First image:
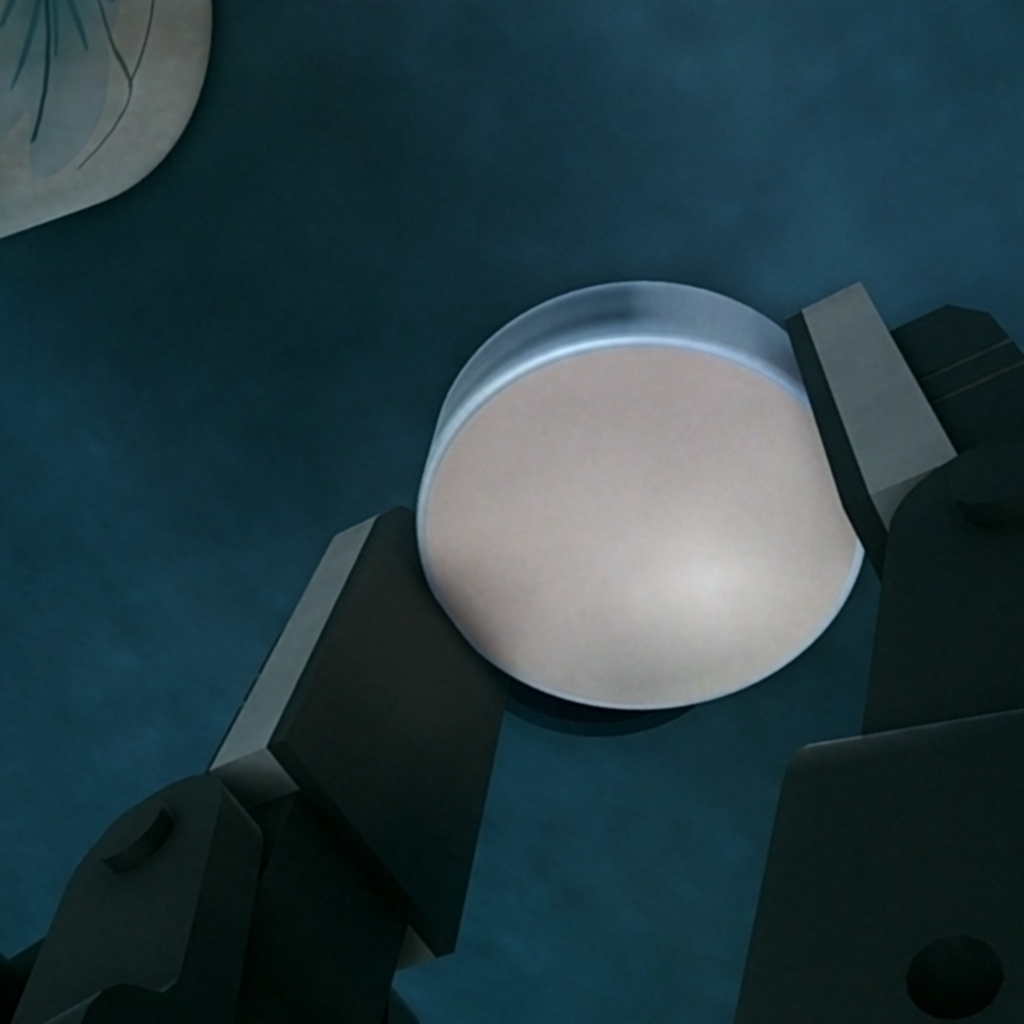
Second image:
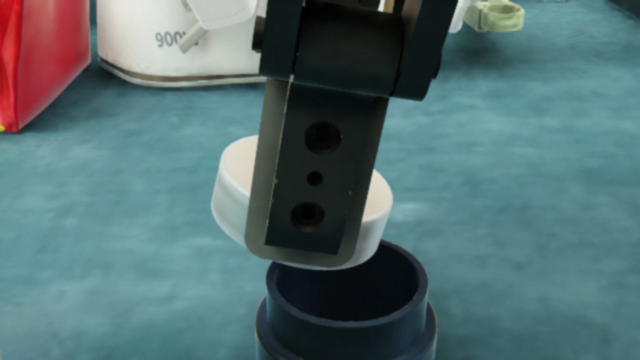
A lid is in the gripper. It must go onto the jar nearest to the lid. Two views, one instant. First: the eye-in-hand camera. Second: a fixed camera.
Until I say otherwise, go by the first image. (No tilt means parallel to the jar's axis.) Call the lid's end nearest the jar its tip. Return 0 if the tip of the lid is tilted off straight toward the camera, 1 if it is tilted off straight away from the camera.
0
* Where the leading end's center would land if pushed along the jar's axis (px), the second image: (296, 244)
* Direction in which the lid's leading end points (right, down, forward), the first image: [0.07, -0.53, 0.84]
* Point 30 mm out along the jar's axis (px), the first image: (535, 734)
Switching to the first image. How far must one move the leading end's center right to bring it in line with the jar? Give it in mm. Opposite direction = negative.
-1.0
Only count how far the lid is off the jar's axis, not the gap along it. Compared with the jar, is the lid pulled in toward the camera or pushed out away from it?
Pulled in
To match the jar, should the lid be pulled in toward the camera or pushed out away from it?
Pushed out
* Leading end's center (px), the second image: (296, 218)
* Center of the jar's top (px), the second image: (346, 275)
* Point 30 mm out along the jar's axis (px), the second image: (349, 154)
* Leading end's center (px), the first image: (635, 475)
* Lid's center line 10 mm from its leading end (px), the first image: (637, 531)
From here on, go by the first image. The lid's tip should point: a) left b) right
b
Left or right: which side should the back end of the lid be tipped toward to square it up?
Left
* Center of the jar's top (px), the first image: (584, 594)
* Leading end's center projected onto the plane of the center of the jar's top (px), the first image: (642, 454)
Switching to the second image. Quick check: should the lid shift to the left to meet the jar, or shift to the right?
It should shift to the right.
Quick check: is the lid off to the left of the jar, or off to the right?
It's off to the left.
